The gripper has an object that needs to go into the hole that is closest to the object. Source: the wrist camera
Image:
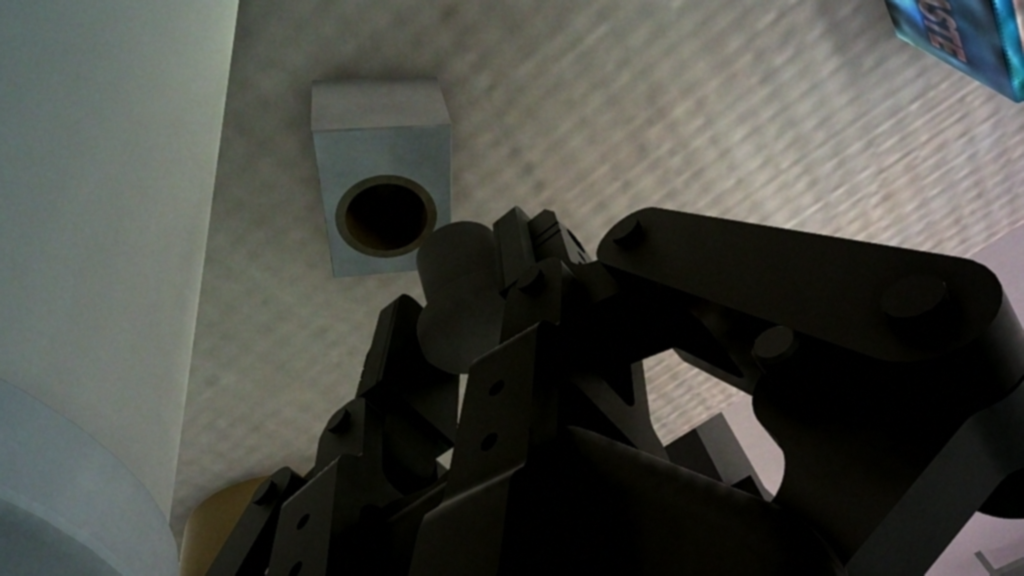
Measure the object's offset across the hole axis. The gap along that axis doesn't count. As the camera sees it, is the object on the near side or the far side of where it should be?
the near side
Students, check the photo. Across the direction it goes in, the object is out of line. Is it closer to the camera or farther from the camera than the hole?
Closer
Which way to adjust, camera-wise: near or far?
Far.
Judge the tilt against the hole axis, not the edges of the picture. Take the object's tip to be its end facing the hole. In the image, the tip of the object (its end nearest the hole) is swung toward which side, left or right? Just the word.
left
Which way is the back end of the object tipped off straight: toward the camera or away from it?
The back end is tipped away from the camera.
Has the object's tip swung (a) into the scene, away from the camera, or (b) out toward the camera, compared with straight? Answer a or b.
b
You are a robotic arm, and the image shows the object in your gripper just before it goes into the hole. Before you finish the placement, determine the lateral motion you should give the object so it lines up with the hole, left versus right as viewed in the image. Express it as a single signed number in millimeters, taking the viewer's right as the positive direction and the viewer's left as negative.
-16 mm
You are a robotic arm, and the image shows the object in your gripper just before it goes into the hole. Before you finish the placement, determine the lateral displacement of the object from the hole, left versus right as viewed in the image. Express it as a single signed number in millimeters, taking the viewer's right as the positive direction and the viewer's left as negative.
+16 mm
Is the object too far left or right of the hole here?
right
